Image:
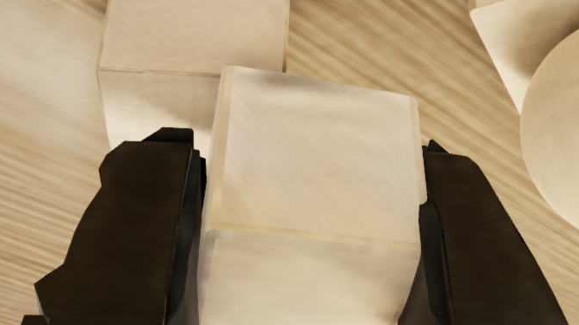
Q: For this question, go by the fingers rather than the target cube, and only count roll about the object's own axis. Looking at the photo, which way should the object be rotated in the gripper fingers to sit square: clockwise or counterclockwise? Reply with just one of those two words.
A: counterclockwise

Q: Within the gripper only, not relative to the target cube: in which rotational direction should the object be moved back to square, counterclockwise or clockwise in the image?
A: Counterclockwise

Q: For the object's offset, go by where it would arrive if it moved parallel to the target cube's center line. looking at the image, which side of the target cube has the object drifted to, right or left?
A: right

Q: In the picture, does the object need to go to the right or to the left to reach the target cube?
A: It needs to go to the left.

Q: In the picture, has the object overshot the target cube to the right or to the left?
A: It has overshot to the right.

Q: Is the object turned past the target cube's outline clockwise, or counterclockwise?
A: clockwise

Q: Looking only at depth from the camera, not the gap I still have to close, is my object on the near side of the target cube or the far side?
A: It's on the near side.

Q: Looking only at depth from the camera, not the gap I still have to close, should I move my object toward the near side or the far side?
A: Toward the far side.

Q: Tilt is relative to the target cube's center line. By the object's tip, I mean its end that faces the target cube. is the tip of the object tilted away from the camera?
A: yes
